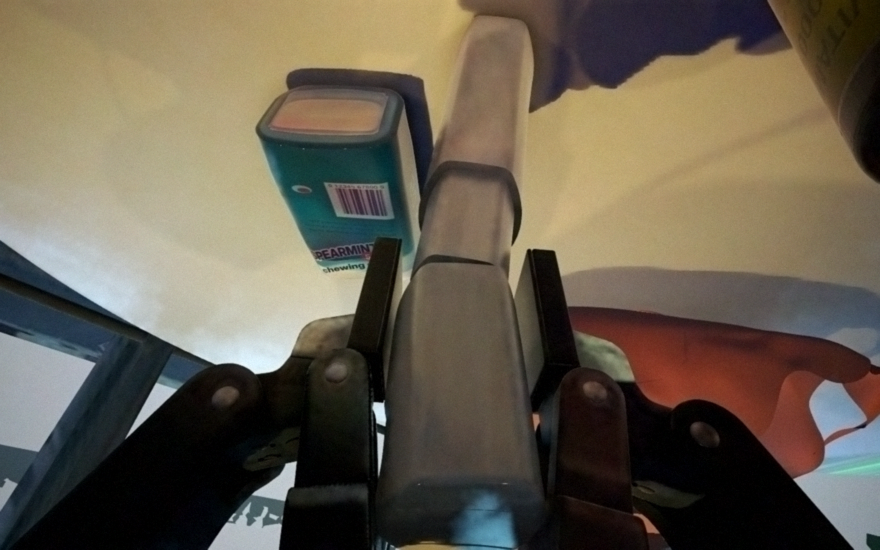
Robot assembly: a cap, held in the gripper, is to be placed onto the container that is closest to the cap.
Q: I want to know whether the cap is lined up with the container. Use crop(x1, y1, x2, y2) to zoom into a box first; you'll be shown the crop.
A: crop(210, 90, 670, 550)
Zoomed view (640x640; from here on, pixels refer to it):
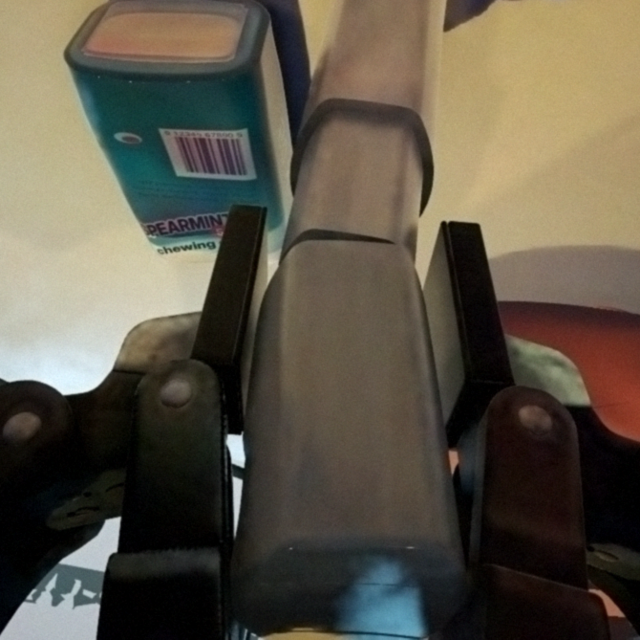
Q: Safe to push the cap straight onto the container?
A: Not yet. Swing the cap's tail end 8 deg left and 13 deg to the far side, pivoting on its leading end. Move the cap 2 mm to the near side. Then slide it straight on.
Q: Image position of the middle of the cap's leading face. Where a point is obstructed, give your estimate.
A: (339, 333)
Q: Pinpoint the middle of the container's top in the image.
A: (342, 297)
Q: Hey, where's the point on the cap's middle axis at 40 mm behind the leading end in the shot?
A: (344, 584)
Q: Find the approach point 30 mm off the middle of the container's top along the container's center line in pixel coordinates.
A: (314, 468)
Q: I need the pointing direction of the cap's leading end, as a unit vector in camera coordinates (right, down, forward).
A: [0.01, -0.70, 0.71]
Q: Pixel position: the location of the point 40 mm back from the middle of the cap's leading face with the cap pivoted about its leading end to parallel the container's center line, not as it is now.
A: (298, 591)
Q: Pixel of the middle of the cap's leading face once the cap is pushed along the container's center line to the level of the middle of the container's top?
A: (344, 302)
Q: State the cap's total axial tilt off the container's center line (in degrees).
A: 16 deg
